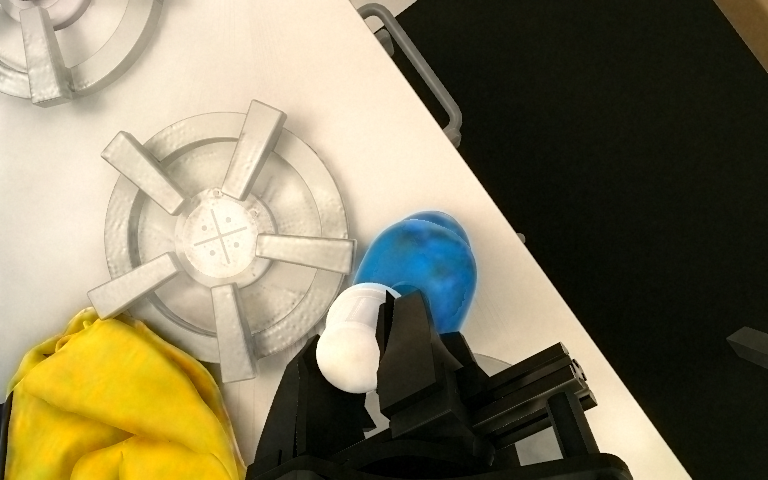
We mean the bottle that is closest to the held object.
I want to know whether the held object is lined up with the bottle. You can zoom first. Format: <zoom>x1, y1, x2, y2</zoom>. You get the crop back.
<zoom>270, 230, 440, 400</zoom>
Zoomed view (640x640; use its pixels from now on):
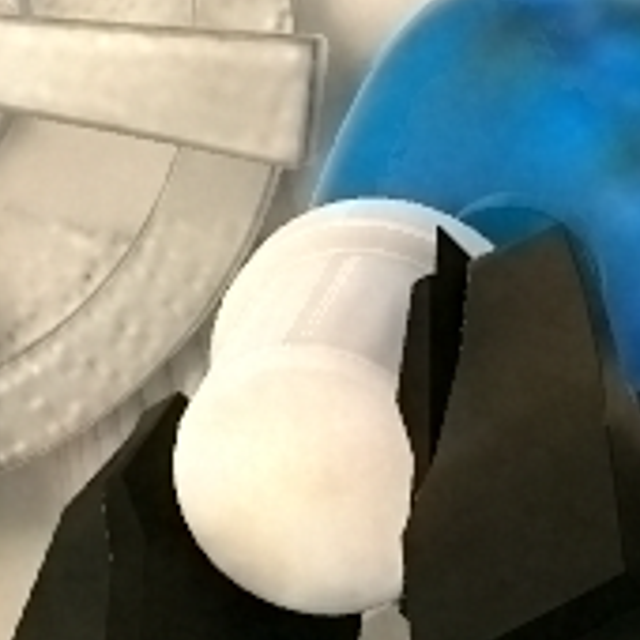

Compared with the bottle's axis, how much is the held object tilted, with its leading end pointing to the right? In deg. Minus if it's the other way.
6

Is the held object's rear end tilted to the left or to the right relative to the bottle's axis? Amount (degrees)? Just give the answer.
6° left

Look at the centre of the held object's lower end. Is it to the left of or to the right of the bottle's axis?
Left

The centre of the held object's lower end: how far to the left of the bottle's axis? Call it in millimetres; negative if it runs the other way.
9

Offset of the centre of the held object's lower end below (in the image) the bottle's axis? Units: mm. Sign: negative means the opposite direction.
3

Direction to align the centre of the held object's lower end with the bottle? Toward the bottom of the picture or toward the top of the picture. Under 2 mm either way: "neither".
Up

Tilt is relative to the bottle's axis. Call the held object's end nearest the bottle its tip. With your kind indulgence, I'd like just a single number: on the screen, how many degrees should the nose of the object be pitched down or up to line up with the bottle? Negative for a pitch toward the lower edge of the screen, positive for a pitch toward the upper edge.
-13°

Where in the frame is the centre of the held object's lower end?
[386, 350]

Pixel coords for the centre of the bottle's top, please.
[508, 299]

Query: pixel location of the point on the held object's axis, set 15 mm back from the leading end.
[341, 433]

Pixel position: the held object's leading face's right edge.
[549, 360]

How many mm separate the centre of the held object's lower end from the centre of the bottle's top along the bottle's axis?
Unclear when looking along the axis: probably 1 to 19 mm. A look from the side would settle it.

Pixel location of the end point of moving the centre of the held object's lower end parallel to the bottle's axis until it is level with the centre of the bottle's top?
[400, 331]
